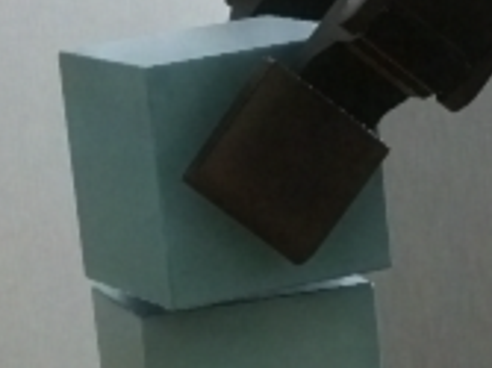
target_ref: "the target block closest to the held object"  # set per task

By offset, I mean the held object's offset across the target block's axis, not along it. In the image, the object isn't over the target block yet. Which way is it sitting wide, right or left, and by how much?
Right, 1.1 mm
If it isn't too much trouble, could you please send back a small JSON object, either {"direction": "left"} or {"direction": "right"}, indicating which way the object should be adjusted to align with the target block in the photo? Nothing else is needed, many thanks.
{"direction": "left"}
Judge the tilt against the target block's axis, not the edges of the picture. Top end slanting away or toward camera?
toward
